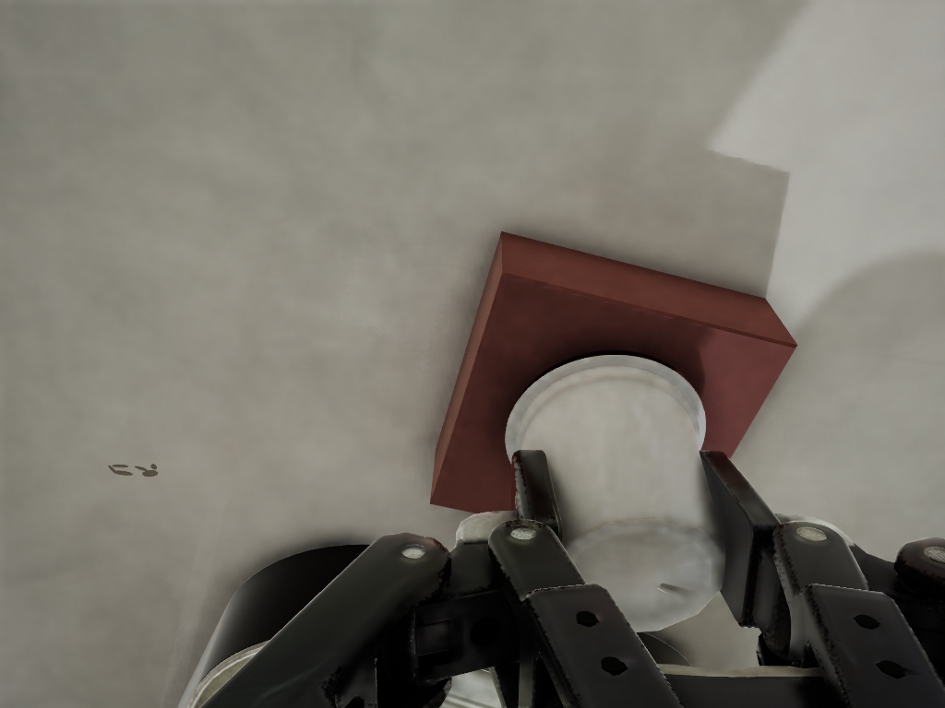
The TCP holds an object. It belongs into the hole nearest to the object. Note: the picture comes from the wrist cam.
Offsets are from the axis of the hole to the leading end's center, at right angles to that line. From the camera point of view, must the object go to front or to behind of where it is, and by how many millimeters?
To behind, 4.1 mm
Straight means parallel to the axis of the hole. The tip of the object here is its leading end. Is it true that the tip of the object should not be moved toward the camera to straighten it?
Yes
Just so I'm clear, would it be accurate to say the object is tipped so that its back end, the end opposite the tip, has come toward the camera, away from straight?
No
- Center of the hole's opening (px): (605, 432)
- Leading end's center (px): (603, 433)
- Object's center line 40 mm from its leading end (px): (630, 557)
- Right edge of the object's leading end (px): (704, 414)
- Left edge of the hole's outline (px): (510, 450)
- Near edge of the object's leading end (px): (586, 354)
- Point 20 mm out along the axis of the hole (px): (616, 483)
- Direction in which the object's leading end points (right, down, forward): [0.01, -0.56, 0.83]
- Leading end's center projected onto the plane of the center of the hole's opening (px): (601, 420)
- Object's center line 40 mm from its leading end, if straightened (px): (629, 553)
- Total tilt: 2 deg
